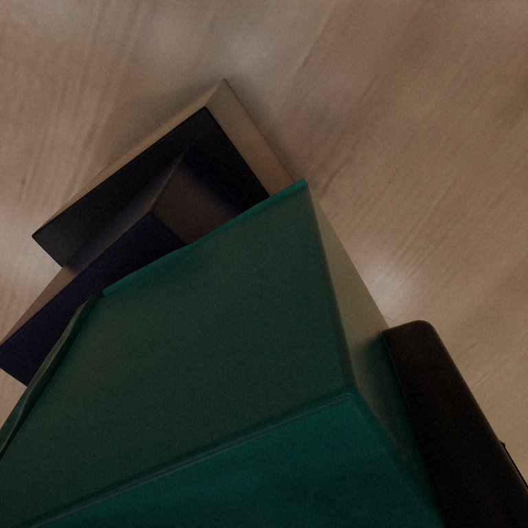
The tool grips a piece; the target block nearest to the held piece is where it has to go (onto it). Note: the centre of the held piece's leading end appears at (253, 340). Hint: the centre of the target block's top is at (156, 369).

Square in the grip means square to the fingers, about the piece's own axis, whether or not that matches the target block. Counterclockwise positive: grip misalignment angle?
+10°

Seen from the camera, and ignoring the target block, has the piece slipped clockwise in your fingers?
No

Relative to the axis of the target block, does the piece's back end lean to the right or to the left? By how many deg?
0°

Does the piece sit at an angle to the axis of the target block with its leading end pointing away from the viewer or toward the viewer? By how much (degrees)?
0°

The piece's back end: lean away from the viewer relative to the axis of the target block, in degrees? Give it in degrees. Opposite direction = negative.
0

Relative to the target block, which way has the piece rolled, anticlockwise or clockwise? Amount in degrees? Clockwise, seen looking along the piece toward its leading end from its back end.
10° clockwise

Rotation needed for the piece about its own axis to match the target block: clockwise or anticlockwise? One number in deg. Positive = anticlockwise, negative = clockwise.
10

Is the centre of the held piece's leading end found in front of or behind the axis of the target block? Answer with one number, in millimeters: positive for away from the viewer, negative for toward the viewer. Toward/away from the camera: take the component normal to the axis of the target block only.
-16.1

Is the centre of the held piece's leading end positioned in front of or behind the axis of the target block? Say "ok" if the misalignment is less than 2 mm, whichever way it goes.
In front

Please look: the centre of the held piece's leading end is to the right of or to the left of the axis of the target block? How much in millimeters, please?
17.3 mm right

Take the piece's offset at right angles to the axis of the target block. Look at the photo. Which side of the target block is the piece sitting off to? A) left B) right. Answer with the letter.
B

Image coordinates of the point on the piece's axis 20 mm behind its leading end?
(248, 425)

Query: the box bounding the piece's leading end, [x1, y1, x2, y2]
[75, 174, 417, 457]

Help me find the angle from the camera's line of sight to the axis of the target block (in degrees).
43

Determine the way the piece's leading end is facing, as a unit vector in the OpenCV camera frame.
[0.01, -0.47, 0.88]

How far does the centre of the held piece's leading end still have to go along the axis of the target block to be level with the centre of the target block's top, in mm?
5.9 mm

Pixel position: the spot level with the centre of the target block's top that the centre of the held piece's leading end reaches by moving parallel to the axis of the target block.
(254, 321)
